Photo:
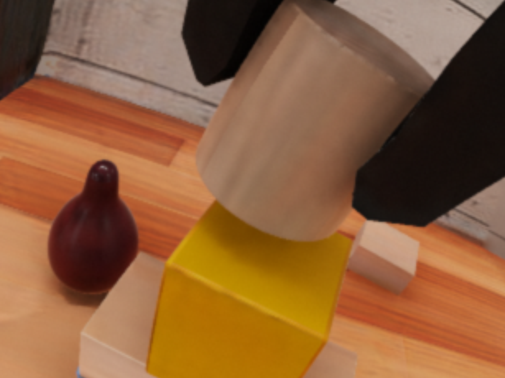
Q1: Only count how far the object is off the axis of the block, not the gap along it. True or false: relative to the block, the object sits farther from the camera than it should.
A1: True
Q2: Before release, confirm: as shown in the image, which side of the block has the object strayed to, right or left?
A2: Left
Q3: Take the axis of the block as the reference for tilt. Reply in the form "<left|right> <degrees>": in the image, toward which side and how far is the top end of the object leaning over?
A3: right 6.2
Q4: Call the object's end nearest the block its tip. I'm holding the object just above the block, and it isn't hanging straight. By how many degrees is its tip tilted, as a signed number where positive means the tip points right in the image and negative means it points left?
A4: -6.2°
